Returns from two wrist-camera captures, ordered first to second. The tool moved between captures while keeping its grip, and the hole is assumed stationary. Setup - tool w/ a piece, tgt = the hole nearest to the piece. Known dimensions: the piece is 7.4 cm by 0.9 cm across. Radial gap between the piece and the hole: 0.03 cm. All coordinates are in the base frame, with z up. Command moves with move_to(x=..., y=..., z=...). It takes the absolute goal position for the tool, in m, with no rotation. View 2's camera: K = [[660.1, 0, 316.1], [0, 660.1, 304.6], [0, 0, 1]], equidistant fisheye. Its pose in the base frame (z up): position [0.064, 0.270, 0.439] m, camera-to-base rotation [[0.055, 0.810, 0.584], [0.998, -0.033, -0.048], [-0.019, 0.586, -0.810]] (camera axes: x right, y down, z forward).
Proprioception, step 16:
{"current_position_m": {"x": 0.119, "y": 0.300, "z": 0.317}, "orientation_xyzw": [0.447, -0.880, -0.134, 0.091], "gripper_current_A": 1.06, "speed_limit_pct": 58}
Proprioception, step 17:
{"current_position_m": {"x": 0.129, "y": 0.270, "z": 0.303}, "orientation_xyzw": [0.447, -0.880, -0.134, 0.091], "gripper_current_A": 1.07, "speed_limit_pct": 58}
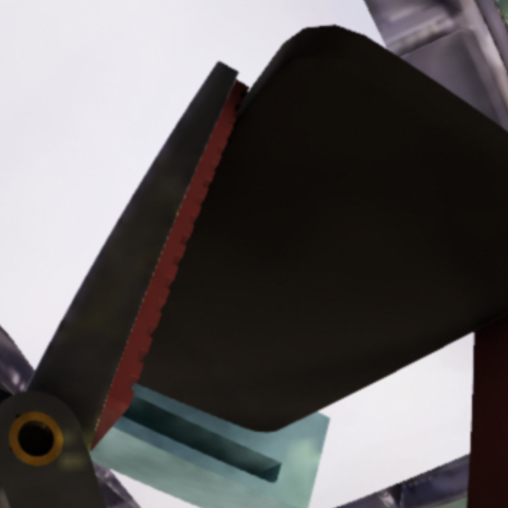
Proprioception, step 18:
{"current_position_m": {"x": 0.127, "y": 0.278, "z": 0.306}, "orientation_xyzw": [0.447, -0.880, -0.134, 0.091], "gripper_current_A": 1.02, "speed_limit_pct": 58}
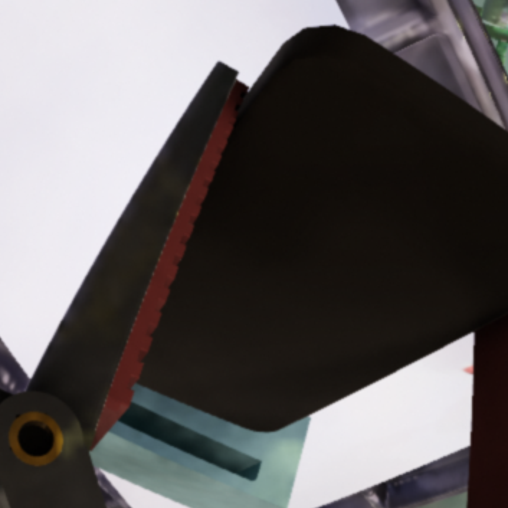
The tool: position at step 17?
{"x": 0.129, "y": 0.270, "z": 0.303}

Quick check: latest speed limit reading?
58%

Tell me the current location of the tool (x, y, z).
{"x": 0.127, "y": 0.278, "z": 0.306}

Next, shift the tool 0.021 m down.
move_to(x=0.127, y=0.278, z=0.285)
